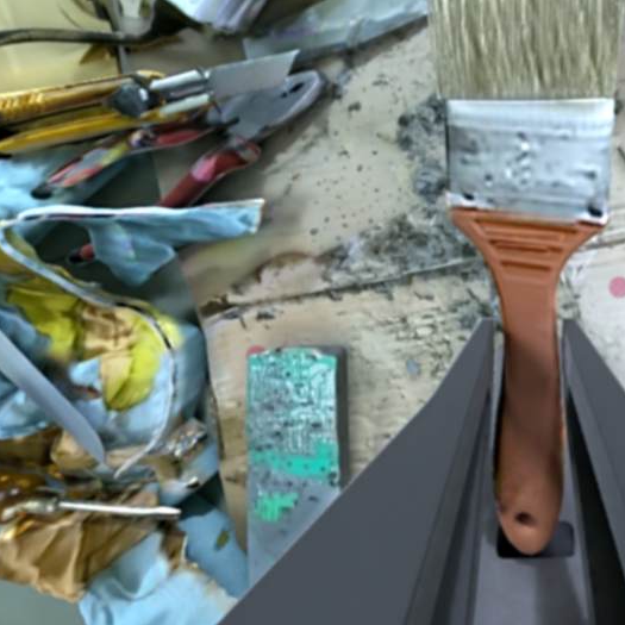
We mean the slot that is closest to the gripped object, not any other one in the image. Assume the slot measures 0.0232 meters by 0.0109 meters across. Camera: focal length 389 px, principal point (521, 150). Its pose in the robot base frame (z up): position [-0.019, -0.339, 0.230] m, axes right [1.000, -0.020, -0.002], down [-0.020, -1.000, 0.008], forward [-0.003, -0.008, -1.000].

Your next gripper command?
Tilt the gripped object's tail end 10° away from the viewer, pivoting on its leading end. Turn it 13° anticlockwise, as seen from its tail end. Shift the gripped object 2.0 mm to the right and 5.2 mm away from the viewer. Then slide it straight in.
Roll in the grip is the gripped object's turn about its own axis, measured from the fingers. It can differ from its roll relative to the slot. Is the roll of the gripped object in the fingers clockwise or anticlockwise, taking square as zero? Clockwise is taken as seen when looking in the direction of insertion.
Clockwise
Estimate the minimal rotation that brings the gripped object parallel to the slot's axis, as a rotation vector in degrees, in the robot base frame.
[-10, 0, 0]
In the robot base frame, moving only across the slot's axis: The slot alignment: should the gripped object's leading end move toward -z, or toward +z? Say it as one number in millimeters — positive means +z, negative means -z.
-5.1
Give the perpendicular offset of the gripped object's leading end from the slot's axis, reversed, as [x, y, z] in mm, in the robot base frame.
[2.0, 0.0, -5.1]
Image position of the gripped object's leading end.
(528, 541)
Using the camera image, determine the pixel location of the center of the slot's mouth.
(535, 539)
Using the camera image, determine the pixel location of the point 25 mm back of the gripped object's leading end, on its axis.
(528, 467)
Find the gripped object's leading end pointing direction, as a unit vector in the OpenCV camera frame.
[0.01, 0.98, 0.17]
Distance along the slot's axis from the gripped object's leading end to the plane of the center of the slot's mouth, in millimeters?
4.5 mm
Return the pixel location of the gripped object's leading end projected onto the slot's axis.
(535, 524)
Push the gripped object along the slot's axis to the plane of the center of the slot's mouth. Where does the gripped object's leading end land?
(529, 557)
